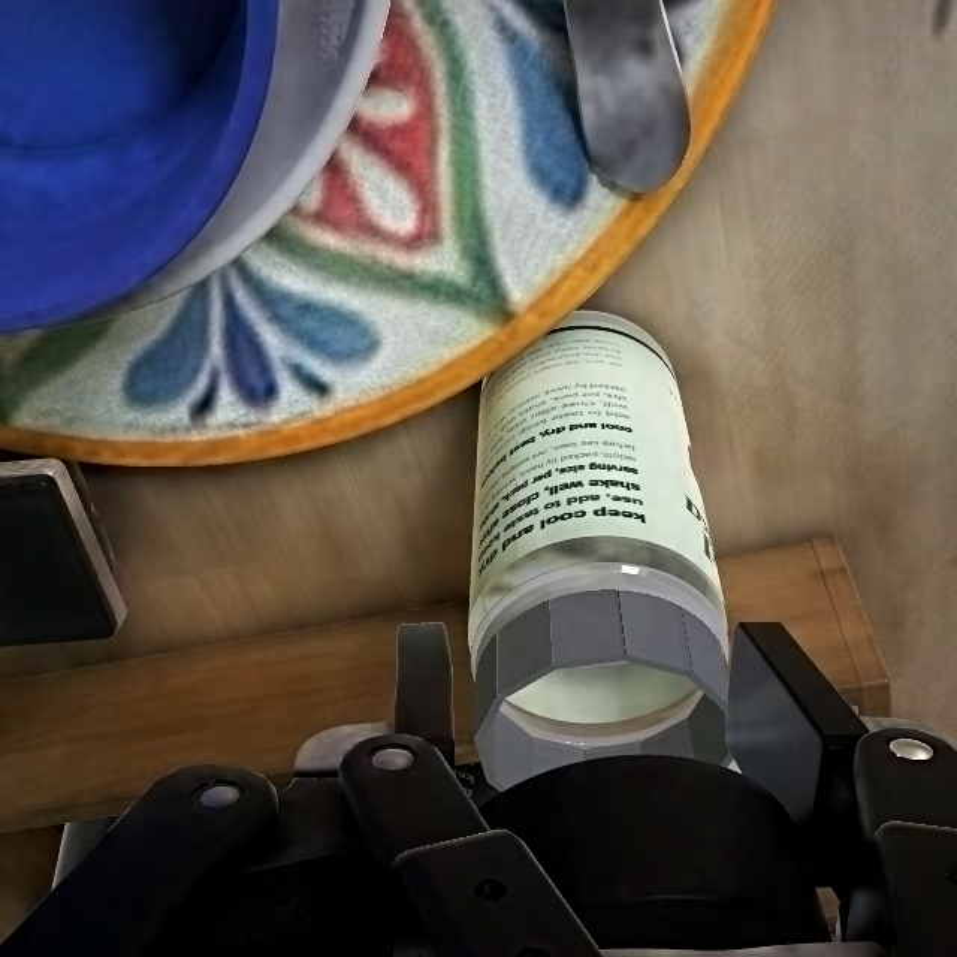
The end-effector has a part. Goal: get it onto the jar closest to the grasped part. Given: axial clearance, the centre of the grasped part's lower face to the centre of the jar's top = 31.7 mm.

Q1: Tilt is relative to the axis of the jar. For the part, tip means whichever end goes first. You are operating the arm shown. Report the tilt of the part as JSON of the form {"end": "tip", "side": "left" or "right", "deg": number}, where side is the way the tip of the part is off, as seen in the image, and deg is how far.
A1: {"end": "tip", "side": "left", "deg": 4.5}
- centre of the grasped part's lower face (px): (616, 875)
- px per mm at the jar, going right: 6.2
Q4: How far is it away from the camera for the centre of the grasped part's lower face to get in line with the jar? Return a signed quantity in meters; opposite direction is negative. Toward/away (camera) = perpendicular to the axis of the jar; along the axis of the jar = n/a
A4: 0.0126
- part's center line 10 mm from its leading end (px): (628, 945)
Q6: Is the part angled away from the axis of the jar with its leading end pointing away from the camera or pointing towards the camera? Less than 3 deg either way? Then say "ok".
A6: ok
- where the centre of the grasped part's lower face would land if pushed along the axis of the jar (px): (599, 694)
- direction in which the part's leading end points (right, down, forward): [-0.06, -0.58, 0.81]
